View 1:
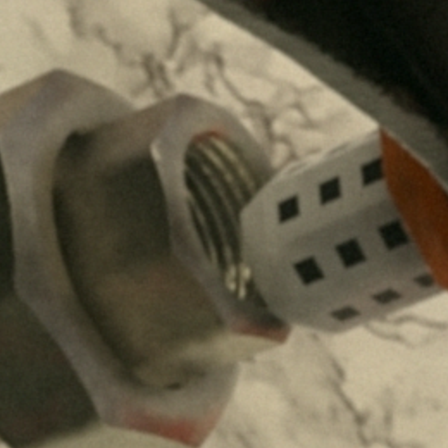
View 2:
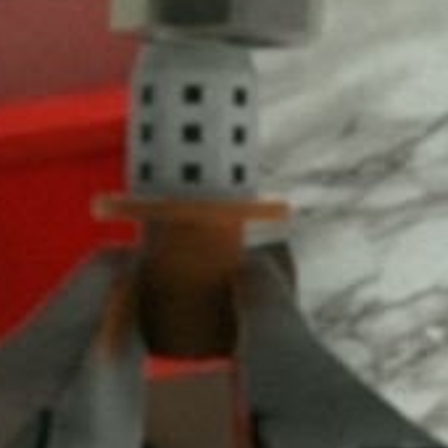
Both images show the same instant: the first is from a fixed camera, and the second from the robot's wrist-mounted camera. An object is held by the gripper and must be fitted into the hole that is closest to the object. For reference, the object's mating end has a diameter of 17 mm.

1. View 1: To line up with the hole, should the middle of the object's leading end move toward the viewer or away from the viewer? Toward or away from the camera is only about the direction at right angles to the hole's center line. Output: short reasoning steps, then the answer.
View 1: leading end at (281, 264), hole at (241, 216)
View 2: leading end at (196, 48), hole at (217, 42)
Let g be the gap along the axis, d the offset away from view 1's camera, and s the offset downward in view 1
s ≈ 6.0 mm
In view 1 it looks 2.1 mm out along the axis: 0.89 g + 0.45 d - 0.01 s = 2.1
In view 2 it looks -2.8 mm across the axis (right is positive): 0.57 d - 0.82 s = -2.8
Solving: g = 0.5 mm, d = 3.7 mm
=> Toward

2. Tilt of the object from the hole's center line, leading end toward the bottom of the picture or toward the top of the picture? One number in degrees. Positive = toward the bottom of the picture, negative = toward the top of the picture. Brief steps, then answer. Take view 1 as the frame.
Leading end at (281, 264)
10 mm back along its center line: (360, 230)
If it were straight, that would be at (363, 234)
The difference has a component of 4.6 px toward the top of the picture
At about 9.84 px/mm, that's 4.6 / 9.84 = 0.5 mm
Its rear end leans asin(0.5 / 10) = 3° that way, so its leading end points toward the bottom of the picture
=> +3

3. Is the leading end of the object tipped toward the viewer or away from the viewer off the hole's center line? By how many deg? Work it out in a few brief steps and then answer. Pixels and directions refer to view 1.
If it were straight, the object would be seen about 64° from end-on
It's seen about 62° from end-on
Its rear end leans 64 - 62 = 2° toward the viewer, so its leading end points away from the viewer
=> 2° away
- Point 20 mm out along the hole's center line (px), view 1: (411, 150)
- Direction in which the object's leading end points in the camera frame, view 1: [-0.83, 0.31, 0.46]
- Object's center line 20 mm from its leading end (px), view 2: (193, 195)
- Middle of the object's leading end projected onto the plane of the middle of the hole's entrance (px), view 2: (196, 45)
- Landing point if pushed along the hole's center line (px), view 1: (277, 265)

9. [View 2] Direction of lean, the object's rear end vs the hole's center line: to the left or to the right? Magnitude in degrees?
1° right

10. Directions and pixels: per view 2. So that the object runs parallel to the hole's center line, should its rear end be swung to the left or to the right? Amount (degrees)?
1° left

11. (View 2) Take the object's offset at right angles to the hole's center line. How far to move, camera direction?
6.6 mm toward the camera.

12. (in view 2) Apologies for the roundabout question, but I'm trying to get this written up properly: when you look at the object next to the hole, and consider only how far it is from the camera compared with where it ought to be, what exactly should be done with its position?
Move it closer to the camera
